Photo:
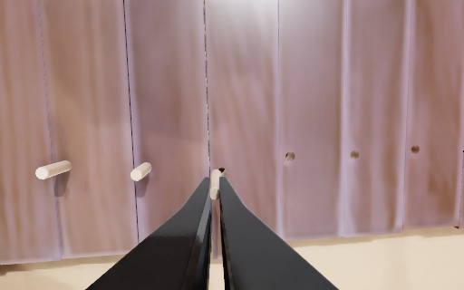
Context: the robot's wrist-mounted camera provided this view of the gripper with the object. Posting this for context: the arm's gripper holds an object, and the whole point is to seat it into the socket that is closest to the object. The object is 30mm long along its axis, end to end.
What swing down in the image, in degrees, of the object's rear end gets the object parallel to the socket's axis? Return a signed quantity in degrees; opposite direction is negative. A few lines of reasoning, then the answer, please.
Leading end at (216, 174)
30 mm back along its center line: (214, 193)
If it were straight, that would be at (219, 189)
The difference has a component of 4.7 px down in the image
At about 2.38 px/mm, that's 4.7 / 2.38 = 2.0 mm
Its rear end leans asin(2.0 / 30) = 4° that way, so its leading end points up in the image
=> -4
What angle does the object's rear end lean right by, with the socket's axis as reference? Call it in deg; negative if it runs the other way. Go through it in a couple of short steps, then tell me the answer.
Leading end at (216, 174)
30 mm back along its center line: (214, 193)
If it were straight, that would be at (219, 189)
The difference has a component of 4.3 px left
At about 2.43 px/mm, that's 4.3 / 2.43 = 1.8 mm
Its rear end leans asin(1.8 / 30) = 3° that way, so its leading end points right
=> -3
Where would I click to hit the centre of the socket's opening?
(221, 172)
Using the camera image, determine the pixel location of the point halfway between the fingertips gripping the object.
(215, 187)
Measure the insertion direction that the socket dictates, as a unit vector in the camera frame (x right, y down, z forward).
[-0.11, -0.09, 0.99]
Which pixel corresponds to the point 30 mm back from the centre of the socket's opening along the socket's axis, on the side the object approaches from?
(226, 186)
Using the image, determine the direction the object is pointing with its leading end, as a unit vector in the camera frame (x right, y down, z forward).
[-0.05, -0.16, 0.99]
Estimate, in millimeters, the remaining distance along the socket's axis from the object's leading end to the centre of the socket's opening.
Can't tell exactly from nearly end-on: probably 0 to 8 mm. A side view would settle it.
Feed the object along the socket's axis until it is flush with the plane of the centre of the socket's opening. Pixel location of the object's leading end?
(215, 171)
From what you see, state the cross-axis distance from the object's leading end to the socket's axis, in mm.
3.5
